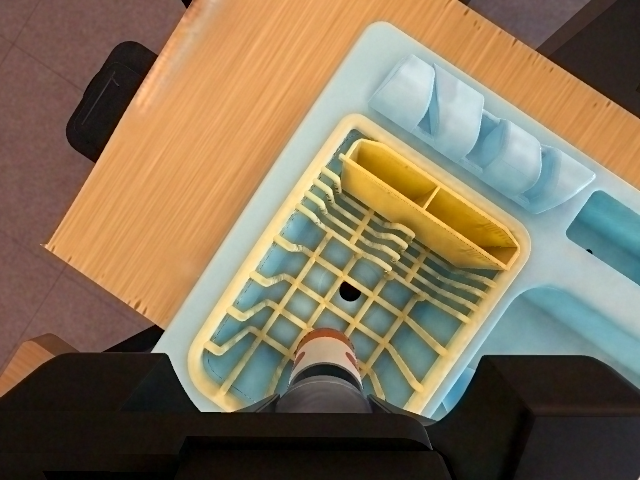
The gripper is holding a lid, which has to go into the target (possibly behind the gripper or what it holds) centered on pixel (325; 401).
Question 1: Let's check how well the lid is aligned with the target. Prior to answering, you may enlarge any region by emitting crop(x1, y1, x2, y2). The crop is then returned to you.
crop(220, 260, 440, 480)
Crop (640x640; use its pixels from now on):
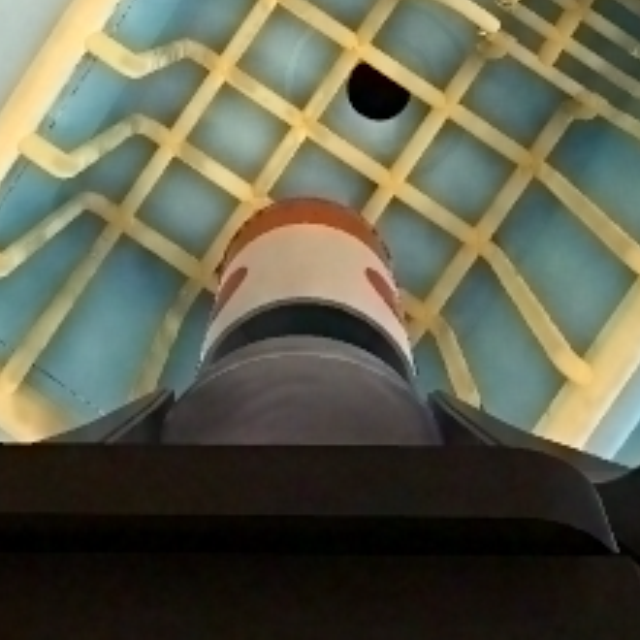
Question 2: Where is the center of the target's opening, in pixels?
(306, 410)
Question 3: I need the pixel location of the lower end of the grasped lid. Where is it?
(300, 442)
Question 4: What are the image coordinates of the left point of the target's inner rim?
(196, 405)
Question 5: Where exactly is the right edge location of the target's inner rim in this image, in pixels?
(416, 415)
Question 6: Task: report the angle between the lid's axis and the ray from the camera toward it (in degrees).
45
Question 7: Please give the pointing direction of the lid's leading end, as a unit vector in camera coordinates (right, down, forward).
[0.00, -0.24, 0.97]
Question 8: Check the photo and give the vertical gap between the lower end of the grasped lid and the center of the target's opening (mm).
23.1
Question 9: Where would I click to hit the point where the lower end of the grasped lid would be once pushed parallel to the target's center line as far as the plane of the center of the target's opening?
(302, 365)
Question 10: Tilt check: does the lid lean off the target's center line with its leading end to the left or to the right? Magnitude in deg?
2 deg left
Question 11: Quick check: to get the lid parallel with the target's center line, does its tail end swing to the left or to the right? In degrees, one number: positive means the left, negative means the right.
2
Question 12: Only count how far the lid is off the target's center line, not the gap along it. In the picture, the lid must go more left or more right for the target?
More right
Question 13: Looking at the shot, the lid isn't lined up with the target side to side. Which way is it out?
Left
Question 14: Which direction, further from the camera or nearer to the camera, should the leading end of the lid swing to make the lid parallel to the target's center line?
further
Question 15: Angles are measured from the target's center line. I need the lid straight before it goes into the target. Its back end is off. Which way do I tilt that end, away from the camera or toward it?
Toward the camera.
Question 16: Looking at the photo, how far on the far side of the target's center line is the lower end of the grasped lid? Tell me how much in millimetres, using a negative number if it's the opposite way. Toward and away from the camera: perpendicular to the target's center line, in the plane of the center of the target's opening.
-8.8
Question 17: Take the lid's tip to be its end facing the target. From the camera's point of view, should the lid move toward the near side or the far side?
Toward the far side.
